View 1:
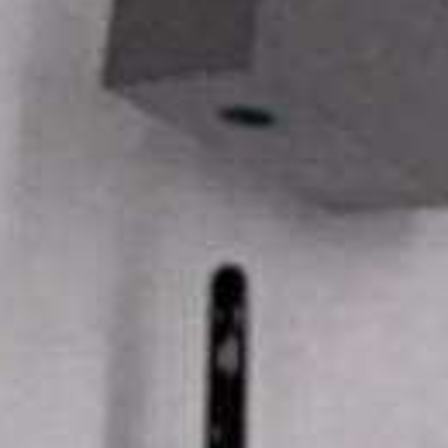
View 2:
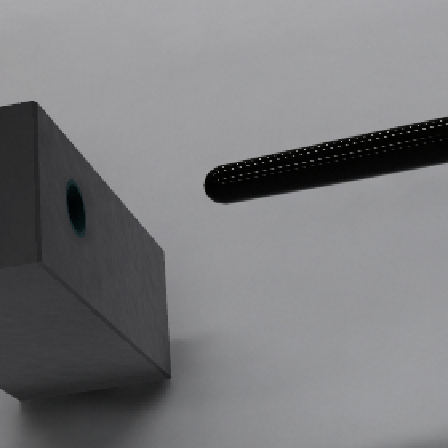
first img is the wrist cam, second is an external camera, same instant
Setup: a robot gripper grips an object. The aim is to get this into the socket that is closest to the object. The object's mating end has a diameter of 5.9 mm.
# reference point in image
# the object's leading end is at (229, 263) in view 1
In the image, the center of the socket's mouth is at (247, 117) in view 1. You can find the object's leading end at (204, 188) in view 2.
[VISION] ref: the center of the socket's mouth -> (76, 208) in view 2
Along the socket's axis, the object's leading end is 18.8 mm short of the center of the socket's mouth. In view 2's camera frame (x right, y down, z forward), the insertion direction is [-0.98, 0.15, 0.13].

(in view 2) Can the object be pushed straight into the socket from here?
Not yet. Tilt the object's rear end 2 deg down in the image and 7 deg toward the camera, pivoting on its leading end. Then guide it straight in.
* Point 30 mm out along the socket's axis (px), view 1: (215, 347)
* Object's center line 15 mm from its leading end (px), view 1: (227, 378)
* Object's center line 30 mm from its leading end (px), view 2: (413, 146)
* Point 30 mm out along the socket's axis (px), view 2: (281, 174)
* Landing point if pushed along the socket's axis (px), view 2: (77, 209)
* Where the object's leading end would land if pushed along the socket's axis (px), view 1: (248, 118)
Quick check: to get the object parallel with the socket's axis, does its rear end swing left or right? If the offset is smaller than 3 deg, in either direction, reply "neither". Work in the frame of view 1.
Left
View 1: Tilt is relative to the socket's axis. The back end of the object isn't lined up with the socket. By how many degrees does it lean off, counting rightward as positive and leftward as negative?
+7°
